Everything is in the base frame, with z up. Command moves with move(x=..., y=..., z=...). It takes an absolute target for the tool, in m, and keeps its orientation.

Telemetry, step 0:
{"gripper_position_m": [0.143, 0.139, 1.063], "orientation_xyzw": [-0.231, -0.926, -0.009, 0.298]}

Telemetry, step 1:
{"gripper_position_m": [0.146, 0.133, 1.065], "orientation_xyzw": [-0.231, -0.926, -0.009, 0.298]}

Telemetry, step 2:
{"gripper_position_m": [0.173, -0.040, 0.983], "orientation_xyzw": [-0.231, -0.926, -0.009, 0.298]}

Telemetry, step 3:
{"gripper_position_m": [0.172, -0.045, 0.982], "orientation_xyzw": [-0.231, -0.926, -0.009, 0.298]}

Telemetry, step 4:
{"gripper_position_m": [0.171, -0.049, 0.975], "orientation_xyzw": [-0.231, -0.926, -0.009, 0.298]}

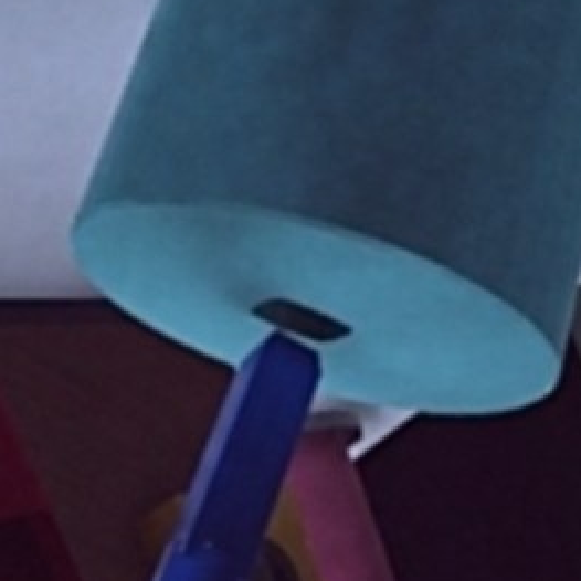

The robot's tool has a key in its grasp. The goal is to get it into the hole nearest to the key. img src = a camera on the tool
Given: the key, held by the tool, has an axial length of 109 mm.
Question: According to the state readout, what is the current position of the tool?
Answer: [0.171, -0.049, 0.975]
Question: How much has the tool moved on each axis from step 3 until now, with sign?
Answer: [-0.001, -0.004, -0.007]
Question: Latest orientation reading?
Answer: [-0.231, -0.926, -0.009, 0.298]
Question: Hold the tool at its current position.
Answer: move(x=0.171, y=-0.049, z=0.975)
